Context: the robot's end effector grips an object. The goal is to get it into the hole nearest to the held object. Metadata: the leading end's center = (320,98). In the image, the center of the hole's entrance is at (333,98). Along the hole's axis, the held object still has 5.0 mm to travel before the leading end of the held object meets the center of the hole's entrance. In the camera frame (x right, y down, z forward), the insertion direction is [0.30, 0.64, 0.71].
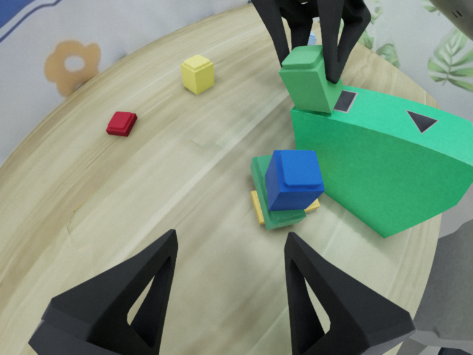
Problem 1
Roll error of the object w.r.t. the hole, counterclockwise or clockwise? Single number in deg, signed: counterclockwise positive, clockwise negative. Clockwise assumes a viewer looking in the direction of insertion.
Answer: -2
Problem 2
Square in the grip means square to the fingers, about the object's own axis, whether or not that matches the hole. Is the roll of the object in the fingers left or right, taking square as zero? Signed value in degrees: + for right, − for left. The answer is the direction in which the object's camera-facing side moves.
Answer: 0
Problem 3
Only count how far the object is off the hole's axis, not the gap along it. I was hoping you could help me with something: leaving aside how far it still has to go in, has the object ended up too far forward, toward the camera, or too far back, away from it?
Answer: forward
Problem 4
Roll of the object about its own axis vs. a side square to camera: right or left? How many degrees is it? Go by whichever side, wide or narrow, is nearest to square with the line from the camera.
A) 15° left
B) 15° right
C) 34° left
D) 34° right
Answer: C
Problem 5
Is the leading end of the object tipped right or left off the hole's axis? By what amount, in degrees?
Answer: right, 11°
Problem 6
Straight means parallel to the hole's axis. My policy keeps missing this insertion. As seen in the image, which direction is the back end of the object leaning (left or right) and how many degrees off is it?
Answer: Left, 11 degrees
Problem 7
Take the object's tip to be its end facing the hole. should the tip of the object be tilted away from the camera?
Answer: no
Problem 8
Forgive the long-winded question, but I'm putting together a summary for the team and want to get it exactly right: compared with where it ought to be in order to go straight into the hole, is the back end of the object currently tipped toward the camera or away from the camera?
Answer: Toward
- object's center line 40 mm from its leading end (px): (304,57)
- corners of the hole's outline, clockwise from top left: (323,87), (356,93), (346,111), (309,104)
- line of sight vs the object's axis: 53°
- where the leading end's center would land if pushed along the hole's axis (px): (321,103)
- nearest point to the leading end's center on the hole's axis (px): (333,93)
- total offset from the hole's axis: 14.6 mm
